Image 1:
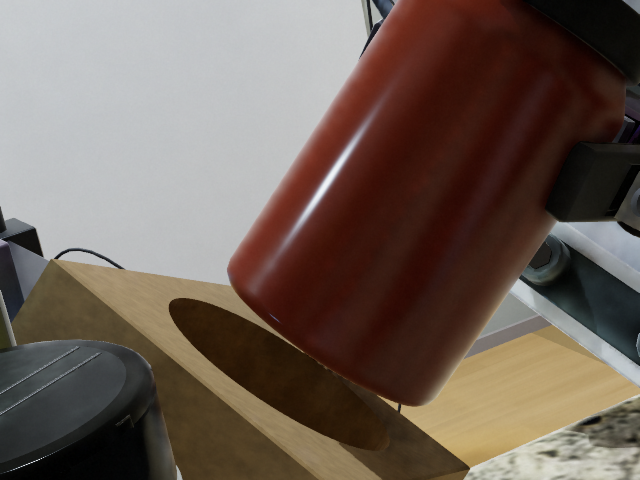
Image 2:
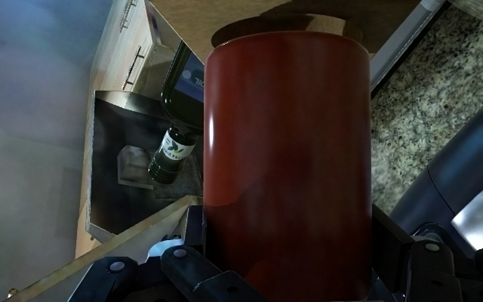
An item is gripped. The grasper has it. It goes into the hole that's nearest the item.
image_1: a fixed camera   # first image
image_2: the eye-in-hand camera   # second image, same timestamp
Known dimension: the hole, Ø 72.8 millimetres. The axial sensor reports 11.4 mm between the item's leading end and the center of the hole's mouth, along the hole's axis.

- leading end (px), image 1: (324, 339)
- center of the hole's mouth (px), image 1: (280, 371)
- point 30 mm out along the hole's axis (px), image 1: (338, 282)
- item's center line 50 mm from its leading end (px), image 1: (420, 196)
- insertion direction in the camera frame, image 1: [-0.54, 0.83, 0.13]
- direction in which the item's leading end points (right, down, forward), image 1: [-0.55, 0.83, 0.13]
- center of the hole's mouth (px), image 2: (284, 43)
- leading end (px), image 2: (284, 56)
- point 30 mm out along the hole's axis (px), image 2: (284, 103)
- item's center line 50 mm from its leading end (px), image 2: (285, 168)
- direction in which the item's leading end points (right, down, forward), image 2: [0.00, -1.00, 0.03]
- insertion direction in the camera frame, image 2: [0.01, -1.00, 0.02]
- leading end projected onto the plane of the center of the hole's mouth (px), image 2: (285, 31)
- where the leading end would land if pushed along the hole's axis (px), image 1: (303, 371)
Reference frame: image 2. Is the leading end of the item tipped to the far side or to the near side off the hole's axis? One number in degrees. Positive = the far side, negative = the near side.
1
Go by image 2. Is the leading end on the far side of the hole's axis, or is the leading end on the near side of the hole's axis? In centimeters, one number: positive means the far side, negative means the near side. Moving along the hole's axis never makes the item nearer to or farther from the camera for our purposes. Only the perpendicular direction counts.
-1.64
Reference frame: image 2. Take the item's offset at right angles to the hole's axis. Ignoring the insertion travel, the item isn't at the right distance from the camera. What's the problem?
It's too close to the camera.
